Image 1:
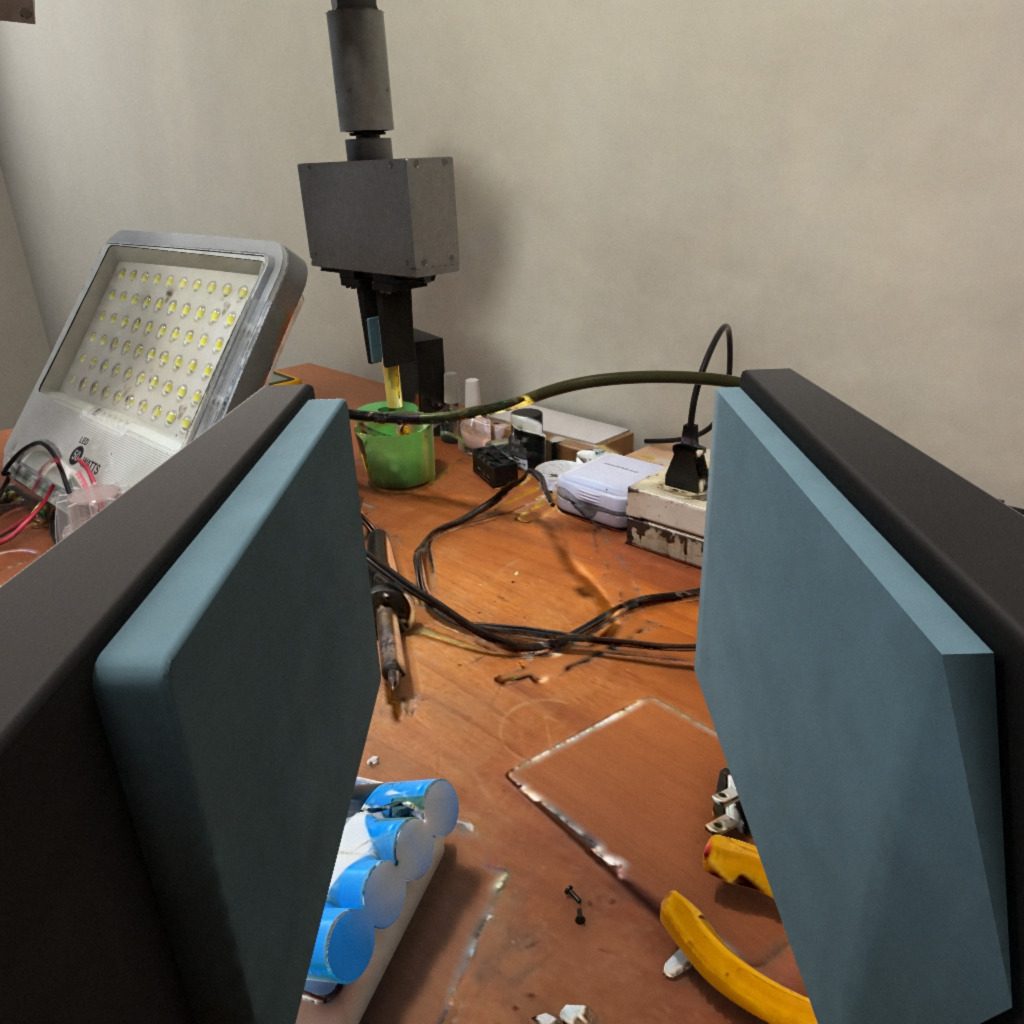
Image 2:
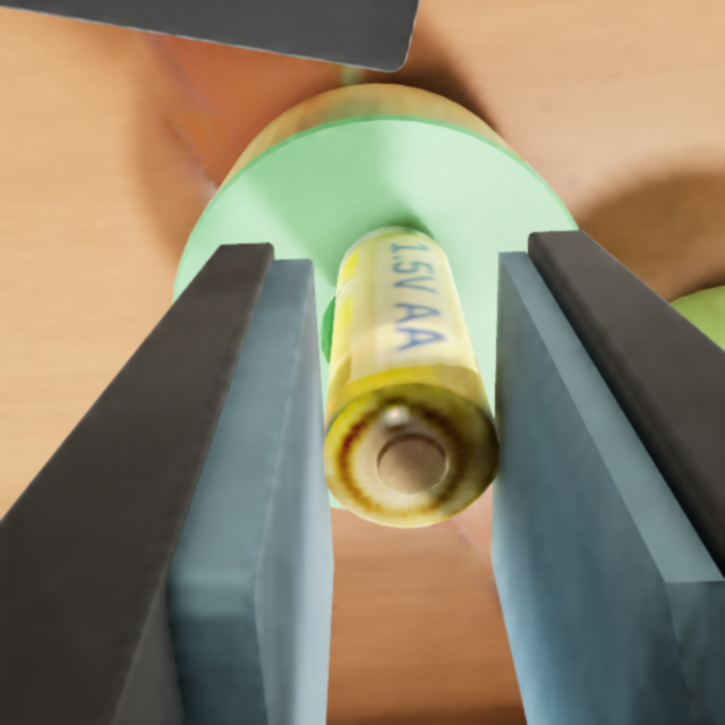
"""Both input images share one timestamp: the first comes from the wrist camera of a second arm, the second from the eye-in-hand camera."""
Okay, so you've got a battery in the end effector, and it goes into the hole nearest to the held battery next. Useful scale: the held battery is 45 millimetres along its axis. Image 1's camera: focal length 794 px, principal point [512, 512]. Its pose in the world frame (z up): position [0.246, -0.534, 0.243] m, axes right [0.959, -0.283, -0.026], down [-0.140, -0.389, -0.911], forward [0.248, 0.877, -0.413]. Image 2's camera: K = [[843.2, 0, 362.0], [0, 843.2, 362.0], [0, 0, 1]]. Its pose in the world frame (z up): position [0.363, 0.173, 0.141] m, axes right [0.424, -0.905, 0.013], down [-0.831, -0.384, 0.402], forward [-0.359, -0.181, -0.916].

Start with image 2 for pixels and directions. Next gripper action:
Move the battery 2.1 mm left and 7.9 mm farther from the camera. Then slide it straight in.
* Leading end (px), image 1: [394, 406]
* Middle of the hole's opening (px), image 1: [386, 409]
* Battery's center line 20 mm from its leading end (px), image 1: [392, 384]
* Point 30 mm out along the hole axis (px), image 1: [383, 376]
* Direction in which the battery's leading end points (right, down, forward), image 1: [0.04, 0.91, 0.41]
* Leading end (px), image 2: [394, 279]
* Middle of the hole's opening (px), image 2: [385, 335]
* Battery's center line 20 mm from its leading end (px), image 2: [400, 341]
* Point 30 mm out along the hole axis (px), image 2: [396, 447]
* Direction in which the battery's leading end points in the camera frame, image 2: [0.00, -0.41, 0.91]
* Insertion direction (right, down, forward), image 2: [-0.01, -0.40, 0.92]
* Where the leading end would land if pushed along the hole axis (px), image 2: [393, 276]
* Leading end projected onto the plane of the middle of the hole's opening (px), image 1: [395, 407]
